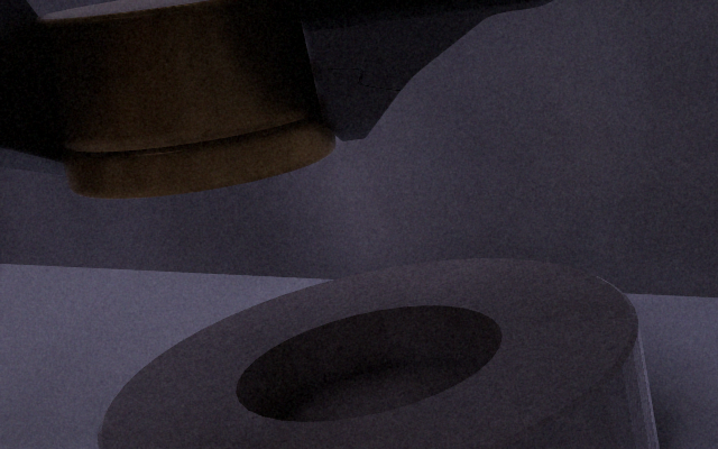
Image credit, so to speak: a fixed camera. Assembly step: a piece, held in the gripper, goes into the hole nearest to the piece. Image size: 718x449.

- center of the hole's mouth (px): (369, 359)
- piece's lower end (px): (205, 168)
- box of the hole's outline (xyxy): [236, 305, 501, 421]
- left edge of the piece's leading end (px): (69, 190)
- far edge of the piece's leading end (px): (204, 148)
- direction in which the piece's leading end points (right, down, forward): [0.12, 0.94, 0.32]
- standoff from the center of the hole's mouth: 30.4 mm
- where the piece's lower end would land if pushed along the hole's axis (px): (259, 359)

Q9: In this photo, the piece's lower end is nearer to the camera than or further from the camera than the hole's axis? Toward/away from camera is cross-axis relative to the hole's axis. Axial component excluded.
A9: further

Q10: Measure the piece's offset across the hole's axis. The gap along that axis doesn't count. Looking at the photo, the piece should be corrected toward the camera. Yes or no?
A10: Yes

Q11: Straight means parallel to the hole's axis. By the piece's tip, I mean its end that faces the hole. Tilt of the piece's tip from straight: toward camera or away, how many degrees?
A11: Toward, 4°

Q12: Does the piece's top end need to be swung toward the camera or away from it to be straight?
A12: The top end needs to be swung toward the camera.

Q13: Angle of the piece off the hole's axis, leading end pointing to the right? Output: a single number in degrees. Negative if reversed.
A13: -4

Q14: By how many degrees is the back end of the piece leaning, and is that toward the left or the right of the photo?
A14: 4°, toward the right.
